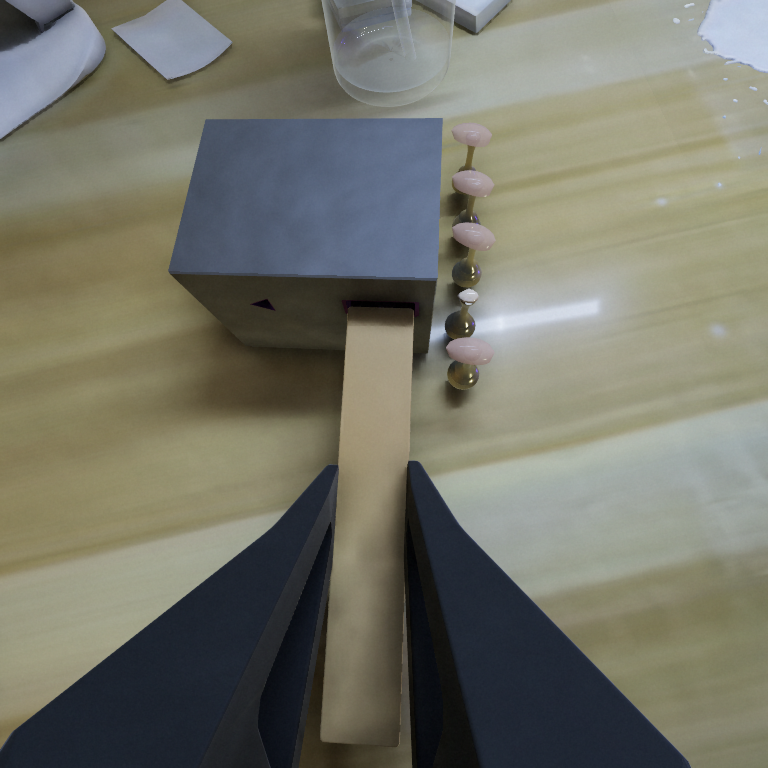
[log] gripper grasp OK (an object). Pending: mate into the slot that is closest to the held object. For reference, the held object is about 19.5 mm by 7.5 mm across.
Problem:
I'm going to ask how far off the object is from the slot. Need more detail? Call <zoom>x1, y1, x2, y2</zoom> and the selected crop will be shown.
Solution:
<zoom>210, 260, 520, 570</zoom>
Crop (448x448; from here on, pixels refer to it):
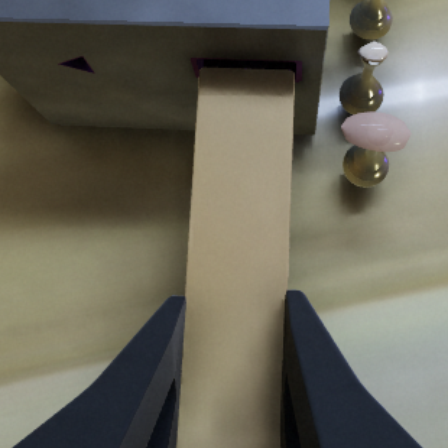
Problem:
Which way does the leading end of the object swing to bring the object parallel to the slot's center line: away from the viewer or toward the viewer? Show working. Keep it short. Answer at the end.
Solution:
If it were straight, the object would be seen about 64° from end-on
It's seen about 69° from end-on
Its tail end leans 69 - 64 = 5° away from the viewer, so its leading end points toward the viewer
Answer: away
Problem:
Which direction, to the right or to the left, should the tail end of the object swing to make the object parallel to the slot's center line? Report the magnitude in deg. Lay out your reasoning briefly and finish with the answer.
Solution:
Leading end at [247, 74]
50 mm back along its center line: [235, 319]
If it were straight, that would be at [229, 319]
The difference has a component of 6.5 px to the right
At about 5.3 px/mm, that's 6.5 / 5.3 = 1.2 mm
Its tail end leans asin(1.2 / 50) = 1° that way, so its leading end points to the left
Answer: 1° left
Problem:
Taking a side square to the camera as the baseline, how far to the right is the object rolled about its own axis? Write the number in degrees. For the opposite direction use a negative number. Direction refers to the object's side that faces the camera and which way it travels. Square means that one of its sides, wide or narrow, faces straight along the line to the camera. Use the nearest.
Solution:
-3
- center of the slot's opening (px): [247, 70]
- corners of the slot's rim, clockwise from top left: [195, 58], [296, 61], [295, 80], [201, 77]
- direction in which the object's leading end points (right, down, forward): [0.05, -0.98, 0.19]
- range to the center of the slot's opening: 12.3 cm
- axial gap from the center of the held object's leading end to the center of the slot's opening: 1.1 mm
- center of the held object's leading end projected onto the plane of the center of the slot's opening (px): [248, 69]
